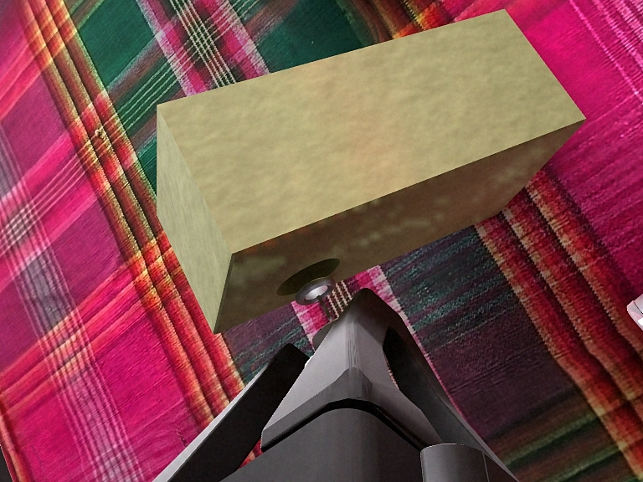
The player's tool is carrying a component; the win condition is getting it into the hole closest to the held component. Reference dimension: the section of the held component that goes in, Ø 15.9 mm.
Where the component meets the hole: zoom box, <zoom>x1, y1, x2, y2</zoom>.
<zoom>240, 230, 360, 350</zoom>
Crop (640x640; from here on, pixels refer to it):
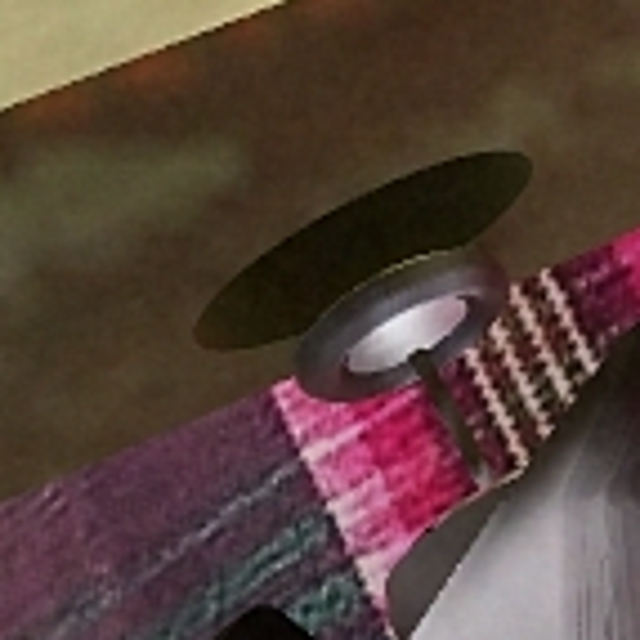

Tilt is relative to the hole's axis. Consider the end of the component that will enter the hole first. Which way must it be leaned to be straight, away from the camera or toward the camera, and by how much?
Toward the camera, 6°

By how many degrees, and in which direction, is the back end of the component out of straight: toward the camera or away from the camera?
6°, toward the camera

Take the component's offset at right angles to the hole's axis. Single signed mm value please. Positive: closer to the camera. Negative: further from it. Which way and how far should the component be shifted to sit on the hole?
8.1

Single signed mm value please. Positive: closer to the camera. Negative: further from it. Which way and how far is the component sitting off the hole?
-8.1
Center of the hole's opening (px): x=364, y=252
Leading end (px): x=387, y=299
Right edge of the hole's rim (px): x=531, y=162
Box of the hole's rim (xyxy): [193, 150, 531, 351]
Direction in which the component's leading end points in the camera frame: [-0.46, -0.80, 0.39]
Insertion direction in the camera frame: [-0.46, -0.83, 0.30]
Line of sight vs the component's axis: 70°

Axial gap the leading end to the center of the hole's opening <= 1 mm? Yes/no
Yes
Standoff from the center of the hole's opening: 0.7 mm
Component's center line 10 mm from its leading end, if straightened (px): x=475, y=464
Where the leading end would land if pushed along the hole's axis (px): x=381, y=289
